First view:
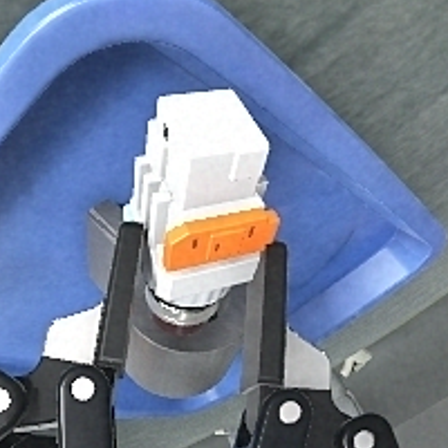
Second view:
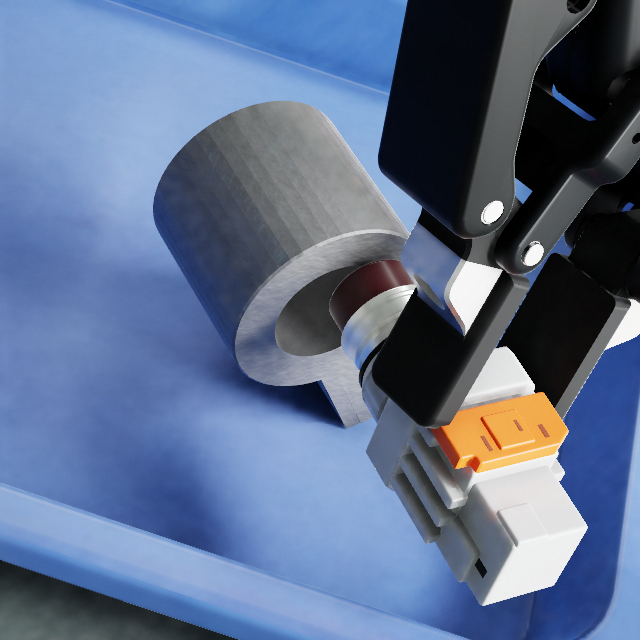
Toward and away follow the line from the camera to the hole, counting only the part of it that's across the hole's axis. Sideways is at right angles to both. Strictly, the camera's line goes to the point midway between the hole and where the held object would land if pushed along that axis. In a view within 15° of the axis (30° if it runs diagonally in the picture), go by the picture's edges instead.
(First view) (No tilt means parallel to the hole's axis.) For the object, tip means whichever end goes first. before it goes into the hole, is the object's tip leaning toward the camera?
yes
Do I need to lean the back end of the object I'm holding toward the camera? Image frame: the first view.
Yes.
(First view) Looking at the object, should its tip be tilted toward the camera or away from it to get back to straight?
away
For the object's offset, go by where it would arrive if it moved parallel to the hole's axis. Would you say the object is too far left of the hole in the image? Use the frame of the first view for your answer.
Yes
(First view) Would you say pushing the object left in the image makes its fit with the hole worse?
Yes
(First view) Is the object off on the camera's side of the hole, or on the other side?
the camera's side
